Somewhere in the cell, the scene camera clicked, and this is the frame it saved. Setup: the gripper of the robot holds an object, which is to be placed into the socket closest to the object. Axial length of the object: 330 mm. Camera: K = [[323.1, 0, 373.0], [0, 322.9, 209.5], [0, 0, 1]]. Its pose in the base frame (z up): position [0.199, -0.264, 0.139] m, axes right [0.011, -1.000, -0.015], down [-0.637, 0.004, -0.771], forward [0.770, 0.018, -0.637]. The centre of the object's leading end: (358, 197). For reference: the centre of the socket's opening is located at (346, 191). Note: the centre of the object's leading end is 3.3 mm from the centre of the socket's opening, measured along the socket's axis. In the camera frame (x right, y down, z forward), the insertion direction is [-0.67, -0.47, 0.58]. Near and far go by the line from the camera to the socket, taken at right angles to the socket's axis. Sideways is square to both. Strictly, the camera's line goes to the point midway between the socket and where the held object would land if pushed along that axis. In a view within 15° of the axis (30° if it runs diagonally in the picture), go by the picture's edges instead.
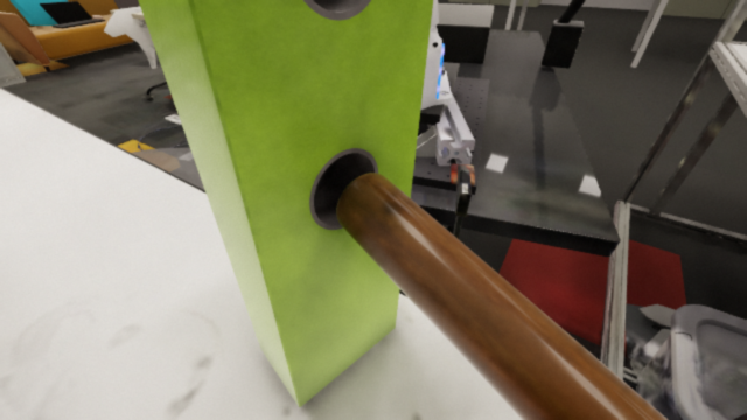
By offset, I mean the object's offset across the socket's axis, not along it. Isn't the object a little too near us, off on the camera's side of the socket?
No

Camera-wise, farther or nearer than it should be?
Farther

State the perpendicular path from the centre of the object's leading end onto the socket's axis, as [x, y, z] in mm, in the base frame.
[-0.9, 1.0, 0.8]

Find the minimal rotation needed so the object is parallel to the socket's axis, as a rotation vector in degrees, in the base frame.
[-4, 4, 5]

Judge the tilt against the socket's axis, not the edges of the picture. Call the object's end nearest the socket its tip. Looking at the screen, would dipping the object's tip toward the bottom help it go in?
Yes

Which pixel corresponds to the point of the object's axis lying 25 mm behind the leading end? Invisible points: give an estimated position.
(426, 263)

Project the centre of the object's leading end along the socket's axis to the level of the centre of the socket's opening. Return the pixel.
(350, 191)

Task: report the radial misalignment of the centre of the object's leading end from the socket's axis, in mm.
2
